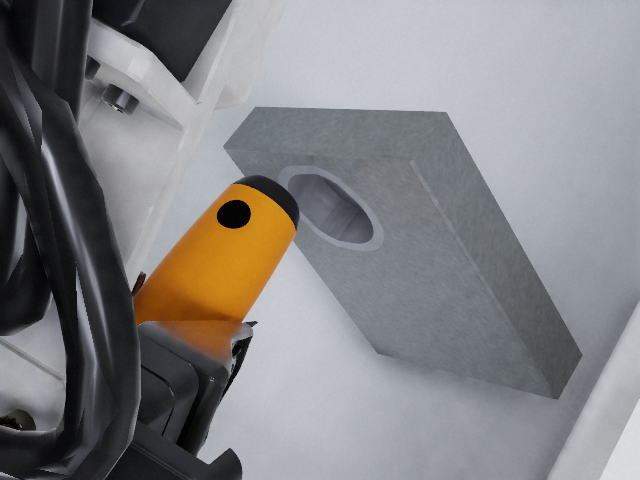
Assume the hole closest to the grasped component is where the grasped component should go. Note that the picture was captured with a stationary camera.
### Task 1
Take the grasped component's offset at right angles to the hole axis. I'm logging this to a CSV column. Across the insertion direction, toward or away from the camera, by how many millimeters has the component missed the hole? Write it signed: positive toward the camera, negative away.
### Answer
8.4
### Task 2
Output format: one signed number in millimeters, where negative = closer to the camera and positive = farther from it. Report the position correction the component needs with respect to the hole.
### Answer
8.4
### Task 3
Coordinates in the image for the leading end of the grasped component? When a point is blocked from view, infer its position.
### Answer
(273, 195)
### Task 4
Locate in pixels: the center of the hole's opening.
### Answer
(330, 209)
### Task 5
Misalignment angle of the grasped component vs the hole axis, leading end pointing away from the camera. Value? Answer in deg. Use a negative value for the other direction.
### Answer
0
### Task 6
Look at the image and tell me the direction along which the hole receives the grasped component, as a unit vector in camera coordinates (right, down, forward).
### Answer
[0.54, -0.74, 0.41]
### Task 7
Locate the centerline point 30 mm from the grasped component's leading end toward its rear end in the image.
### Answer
(210, 279)
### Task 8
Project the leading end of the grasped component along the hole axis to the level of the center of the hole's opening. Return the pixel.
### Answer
(295, 166)
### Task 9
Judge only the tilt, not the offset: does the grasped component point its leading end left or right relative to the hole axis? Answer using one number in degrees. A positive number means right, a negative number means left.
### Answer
-1
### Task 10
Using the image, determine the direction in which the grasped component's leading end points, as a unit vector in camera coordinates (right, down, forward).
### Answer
[0.52, -0.75, 0.41]
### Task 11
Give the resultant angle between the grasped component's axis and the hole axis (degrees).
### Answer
1°
